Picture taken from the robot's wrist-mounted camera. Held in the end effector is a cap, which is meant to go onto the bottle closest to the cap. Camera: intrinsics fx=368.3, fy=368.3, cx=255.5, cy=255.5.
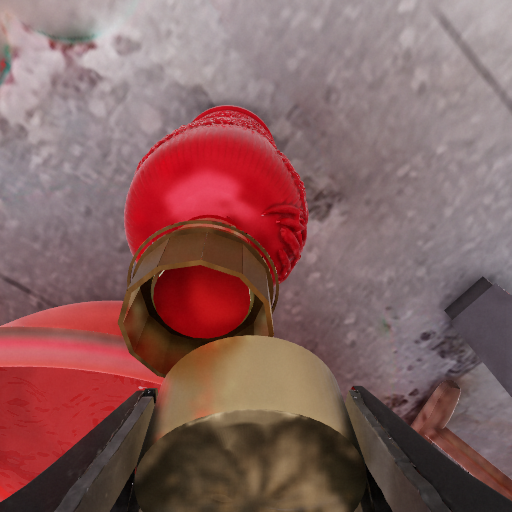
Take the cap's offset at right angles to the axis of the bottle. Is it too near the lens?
No
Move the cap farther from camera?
No
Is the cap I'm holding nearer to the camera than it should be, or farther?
It's farther than it should be.
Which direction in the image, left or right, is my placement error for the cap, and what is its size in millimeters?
Right, 15 mm
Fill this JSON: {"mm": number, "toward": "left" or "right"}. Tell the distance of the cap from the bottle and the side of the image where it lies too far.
{"mm": 15, "toward": "right"}
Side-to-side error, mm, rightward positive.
15 mm
